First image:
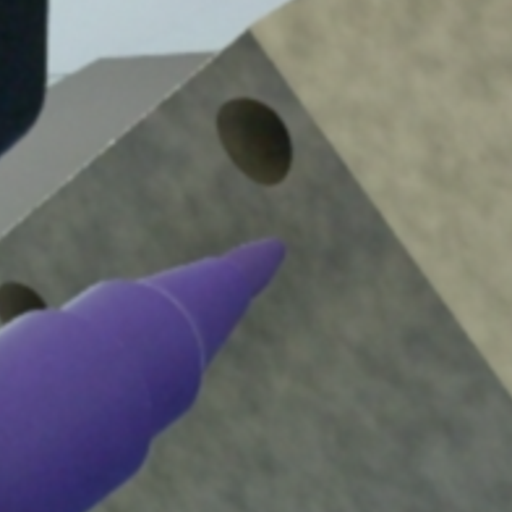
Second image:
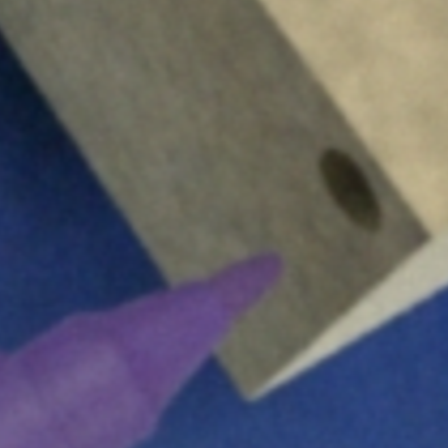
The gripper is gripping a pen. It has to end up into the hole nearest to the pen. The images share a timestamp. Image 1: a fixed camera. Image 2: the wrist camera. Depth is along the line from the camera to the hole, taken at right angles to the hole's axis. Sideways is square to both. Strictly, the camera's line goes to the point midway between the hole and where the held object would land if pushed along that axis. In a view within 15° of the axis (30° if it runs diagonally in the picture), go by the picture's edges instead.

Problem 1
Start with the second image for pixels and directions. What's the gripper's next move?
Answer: Tilt the pen's back end 3.4° toward the top of the picture, pivoting on its leading end. Move the pen 2.1 mm toward the top of the picture and 8.7 mm toward the viewer. Then slide it straight in.
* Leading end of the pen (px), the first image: (281, 245)
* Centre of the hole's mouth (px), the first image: (254, 140)
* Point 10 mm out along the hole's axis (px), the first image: (182, 188)
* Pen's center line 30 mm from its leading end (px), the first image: (60, 406)
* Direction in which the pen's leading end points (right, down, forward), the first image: [0.67, -0.40, 0.62]
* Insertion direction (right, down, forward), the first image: [0.70, -0.42, 0.58]
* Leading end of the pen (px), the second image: (281, 257)
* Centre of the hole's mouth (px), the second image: (350, 190)
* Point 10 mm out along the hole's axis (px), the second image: (256, 244)
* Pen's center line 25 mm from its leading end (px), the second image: (62, 403)
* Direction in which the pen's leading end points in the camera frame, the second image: [0.84, -0.53, 0.14]
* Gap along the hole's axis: 5.5 mm
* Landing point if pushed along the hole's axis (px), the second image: (330, 229)
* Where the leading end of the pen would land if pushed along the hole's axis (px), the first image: (319, 217)

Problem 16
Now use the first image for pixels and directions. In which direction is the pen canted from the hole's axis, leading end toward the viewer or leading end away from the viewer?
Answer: Away

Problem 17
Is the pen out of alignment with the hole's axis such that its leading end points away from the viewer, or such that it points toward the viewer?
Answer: Away
